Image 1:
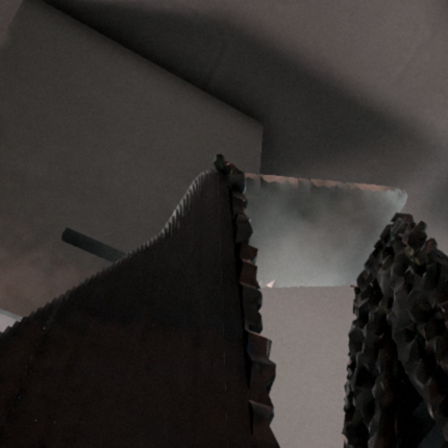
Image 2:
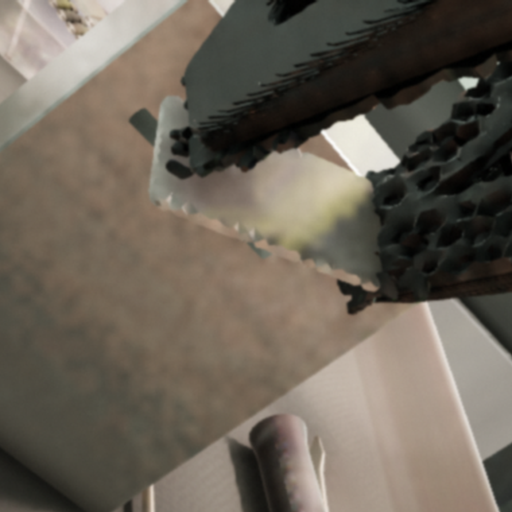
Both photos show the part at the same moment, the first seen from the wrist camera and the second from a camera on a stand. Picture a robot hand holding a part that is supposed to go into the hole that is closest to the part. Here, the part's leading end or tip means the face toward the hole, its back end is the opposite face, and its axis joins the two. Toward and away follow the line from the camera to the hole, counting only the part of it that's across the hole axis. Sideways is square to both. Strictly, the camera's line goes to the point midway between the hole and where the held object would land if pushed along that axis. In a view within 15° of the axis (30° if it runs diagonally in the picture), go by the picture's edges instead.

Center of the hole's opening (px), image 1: (142, 267)
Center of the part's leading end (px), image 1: (276, 285)
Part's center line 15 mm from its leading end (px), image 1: (315, 208)
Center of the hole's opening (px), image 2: (206, 187)
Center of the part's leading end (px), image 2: (274, 141)
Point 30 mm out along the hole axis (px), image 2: (195, 281)
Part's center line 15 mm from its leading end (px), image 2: (276, 222)
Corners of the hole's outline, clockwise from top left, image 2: (126, 119), (143, 106), (279, 249), (263, 260)
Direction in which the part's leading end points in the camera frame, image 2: [-0.11, -0.74, 0.66]
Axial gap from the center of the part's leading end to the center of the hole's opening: 32.1 mm
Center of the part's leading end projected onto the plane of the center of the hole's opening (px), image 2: (273, 57)
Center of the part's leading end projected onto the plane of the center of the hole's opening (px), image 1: (172, 384)
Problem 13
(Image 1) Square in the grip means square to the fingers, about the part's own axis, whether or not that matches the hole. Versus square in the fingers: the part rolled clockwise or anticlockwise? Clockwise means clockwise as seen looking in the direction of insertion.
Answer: Anticlockwise
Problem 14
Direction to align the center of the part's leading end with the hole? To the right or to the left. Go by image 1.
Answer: Left
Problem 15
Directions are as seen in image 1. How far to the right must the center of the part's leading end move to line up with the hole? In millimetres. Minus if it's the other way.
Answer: -18.4
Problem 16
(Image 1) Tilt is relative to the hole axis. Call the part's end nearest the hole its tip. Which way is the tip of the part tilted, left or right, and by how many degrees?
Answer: Right, 15 degrees
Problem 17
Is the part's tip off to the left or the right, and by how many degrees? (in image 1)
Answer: The right, 15°
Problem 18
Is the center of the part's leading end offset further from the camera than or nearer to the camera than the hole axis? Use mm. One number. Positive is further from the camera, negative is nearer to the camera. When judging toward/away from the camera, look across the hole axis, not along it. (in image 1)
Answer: -15.5
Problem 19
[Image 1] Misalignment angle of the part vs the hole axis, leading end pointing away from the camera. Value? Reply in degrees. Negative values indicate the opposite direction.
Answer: -3
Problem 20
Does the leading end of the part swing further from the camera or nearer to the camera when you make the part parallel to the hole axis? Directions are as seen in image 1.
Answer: Further
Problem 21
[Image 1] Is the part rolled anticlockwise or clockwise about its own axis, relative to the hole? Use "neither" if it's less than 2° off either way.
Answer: Anticlockwise
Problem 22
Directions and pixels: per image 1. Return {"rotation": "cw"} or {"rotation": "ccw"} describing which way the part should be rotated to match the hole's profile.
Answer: {"rotation": "cw"}
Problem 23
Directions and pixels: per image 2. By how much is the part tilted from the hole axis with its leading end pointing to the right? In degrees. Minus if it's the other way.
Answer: -2
